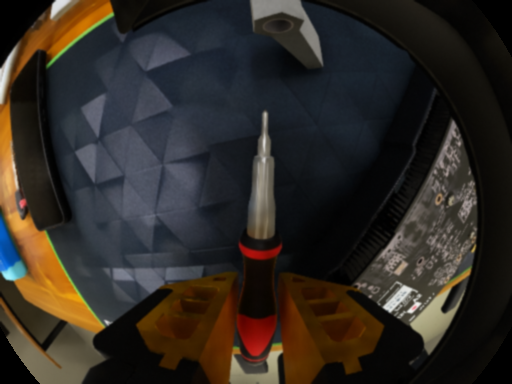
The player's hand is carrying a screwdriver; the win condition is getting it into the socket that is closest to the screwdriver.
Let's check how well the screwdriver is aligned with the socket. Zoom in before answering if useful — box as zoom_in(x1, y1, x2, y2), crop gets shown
zoom_in(110, 0, 350, 240)
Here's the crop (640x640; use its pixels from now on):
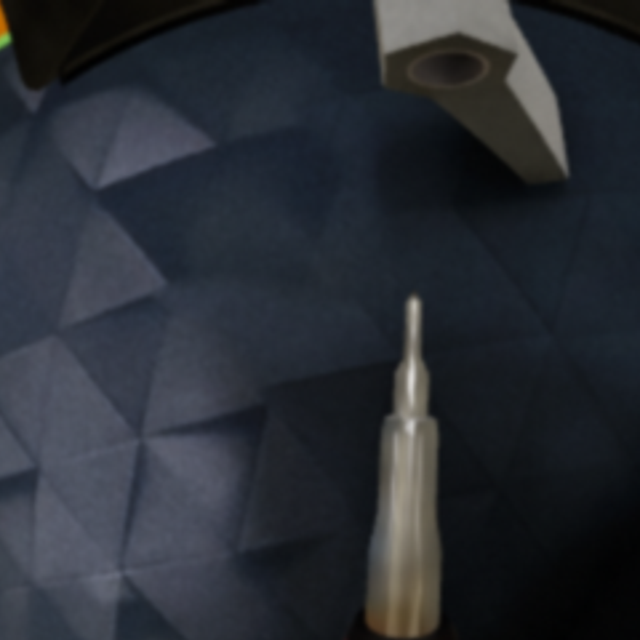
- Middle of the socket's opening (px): [448, 69]
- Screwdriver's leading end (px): [414, 291]
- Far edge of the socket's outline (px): [448, 85]
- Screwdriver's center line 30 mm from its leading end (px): [405, 535]
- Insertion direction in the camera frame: [-0.09, -0.95, -0.28]
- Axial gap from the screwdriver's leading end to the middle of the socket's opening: 26 mm
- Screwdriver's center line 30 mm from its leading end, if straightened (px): [433, 534]
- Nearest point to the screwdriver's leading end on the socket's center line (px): [473, 279]
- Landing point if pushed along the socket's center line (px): [394, 98]
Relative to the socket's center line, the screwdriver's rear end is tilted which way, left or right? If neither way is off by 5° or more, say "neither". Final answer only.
Left
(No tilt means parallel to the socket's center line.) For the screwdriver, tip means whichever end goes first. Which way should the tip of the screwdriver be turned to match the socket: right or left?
Left
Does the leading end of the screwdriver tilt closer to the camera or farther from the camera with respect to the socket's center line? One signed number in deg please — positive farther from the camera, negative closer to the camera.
1
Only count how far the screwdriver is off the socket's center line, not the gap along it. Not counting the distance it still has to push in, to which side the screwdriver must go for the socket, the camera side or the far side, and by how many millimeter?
To the camera side, 6 mm.
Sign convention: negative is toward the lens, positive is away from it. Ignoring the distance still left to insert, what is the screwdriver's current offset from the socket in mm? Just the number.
6
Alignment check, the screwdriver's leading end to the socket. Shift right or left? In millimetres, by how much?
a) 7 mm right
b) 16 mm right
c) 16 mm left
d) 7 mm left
a
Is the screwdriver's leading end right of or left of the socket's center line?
Left
